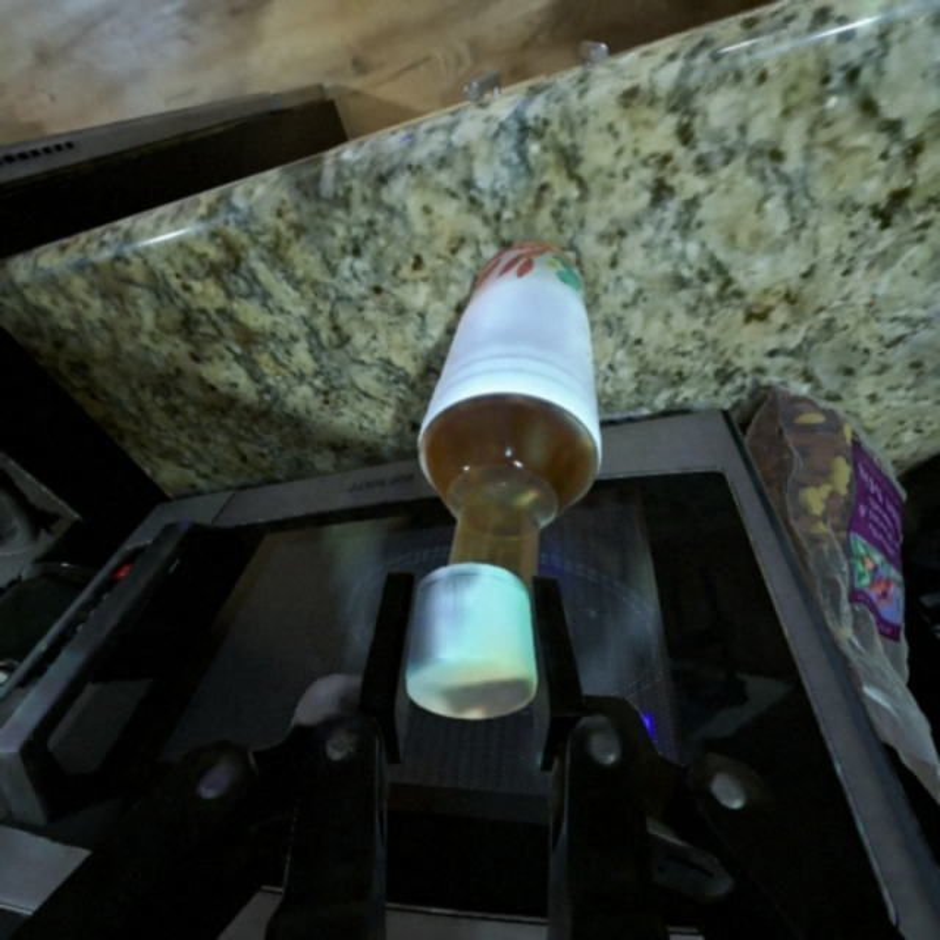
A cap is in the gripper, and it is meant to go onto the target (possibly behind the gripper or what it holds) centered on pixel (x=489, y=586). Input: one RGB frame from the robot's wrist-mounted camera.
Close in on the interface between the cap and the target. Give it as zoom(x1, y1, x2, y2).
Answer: zoom(360, 480, 590, 710)
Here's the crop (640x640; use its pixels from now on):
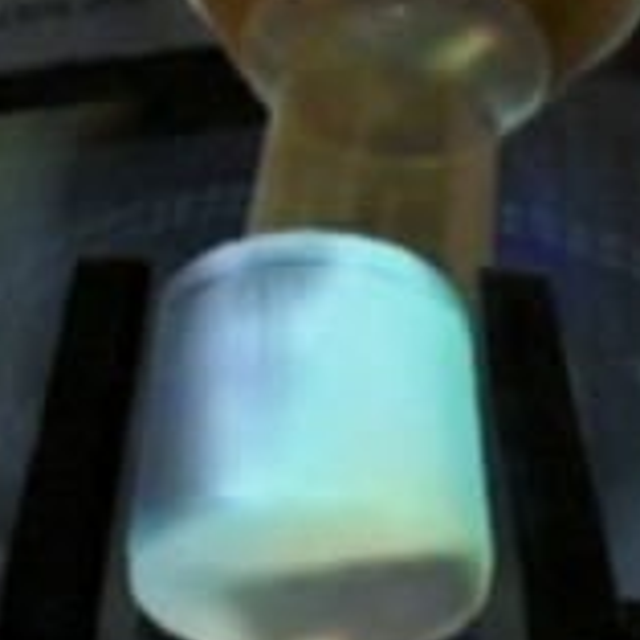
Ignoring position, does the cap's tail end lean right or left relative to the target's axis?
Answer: Right
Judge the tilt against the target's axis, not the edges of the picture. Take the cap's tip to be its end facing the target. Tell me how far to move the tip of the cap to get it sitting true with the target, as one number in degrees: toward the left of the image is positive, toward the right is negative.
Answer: -7°
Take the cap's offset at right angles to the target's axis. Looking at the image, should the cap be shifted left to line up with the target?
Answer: No
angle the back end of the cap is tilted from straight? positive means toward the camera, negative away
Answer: +4°
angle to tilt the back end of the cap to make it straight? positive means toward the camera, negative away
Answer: -4°
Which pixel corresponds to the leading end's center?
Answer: (311, 333)
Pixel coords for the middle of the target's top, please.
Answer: (360, 297)
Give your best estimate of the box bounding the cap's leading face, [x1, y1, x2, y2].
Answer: [152, 229, 469, 421]
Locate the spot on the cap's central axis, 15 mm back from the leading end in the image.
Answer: (308, 483)
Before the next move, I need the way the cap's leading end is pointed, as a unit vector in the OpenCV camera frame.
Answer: [0.02, -0.64, 0.77]
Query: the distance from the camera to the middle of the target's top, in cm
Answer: 12.9 cm
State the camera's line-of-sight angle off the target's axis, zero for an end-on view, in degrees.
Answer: 58
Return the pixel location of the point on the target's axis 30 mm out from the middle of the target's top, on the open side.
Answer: (319, 619)
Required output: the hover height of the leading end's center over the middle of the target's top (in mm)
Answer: 4.9
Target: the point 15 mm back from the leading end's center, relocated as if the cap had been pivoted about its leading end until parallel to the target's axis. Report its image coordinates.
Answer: (287, 487)
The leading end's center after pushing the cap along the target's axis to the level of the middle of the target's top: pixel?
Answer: (318, 288)
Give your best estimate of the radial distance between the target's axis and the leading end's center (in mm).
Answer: 4.2
